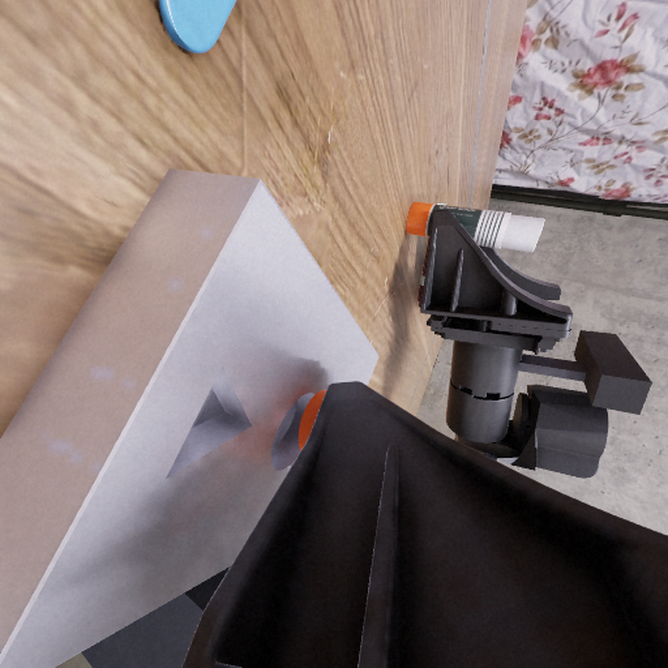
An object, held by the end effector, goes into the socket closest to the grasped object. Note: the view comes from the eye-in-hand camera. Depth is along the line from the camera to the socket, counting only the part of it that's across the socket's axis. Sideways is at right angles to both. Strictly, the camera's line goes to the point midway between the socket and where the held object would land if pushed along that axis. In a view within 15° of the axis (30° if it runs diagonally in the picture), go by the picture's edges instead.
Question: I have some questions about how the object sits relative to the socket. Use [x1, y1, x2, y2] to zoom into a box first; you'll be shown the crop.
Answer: [210, 300, 390, 480]
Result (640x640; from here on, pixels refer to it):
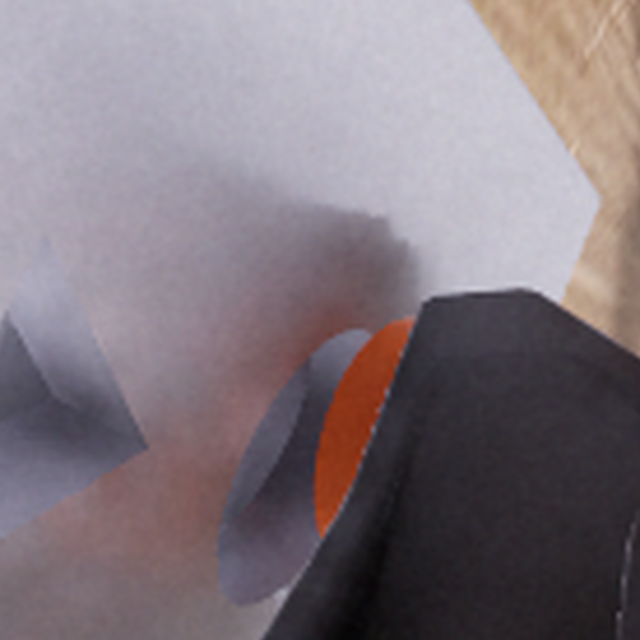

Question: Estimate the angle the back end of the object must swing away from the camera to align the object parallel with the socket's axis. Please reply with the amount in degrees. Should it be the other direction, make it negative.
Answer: 12

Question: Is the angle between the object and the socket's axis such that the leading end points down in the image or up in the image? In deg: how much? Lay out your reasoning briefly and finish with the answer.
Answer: Leading end at [392, 444]
10 mm back along its center line: [473, 466]
If it were straight, that would be at [474, 484]
The difference has a component of 15.0 px up in the image
At about 10.11 px/mm, that's 15.0 / 10.11 = 1.5 mm
Its back end leans asin(1.5 / 10) = 9° that way, so its leading end points down in the image
=> Down, 9 deg
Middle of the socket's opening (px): [309, 464]
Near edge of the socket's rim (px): [250, 439]
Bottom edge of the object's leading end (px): [349, 574]
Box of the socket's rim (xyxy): [215, 329, 385, 605]
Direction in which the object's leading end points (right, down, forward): [-0.85, -0.07, 0.52]
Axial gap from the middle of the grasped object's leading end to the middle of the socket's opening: 7.8 mm
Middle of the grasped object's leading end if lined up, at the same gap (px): [369, 495]
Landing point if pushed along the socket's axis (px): [332, 415]
